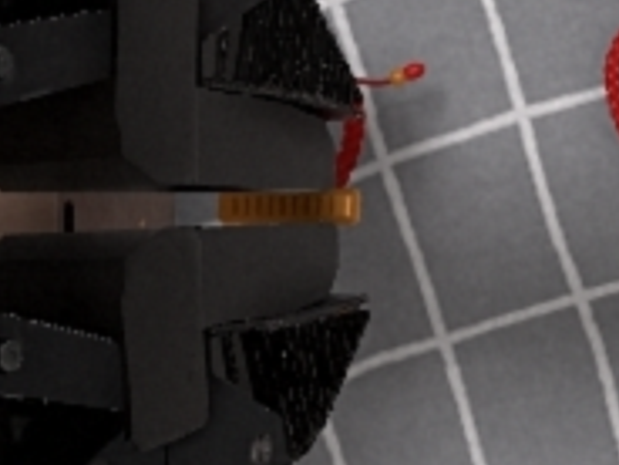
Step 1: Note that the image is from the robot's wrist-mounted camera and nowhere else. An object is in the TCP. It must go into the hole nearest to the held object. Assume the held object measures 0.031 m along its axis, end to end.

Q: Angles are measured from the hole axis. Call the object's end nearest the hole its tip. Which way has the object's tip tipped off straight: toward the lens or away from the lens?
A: Away from the lens, by 11°.
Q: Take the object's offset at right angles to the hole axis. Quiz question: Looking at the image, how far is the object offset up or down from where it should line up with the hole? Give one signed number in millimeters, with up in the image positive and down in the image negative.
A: +2.7 mm
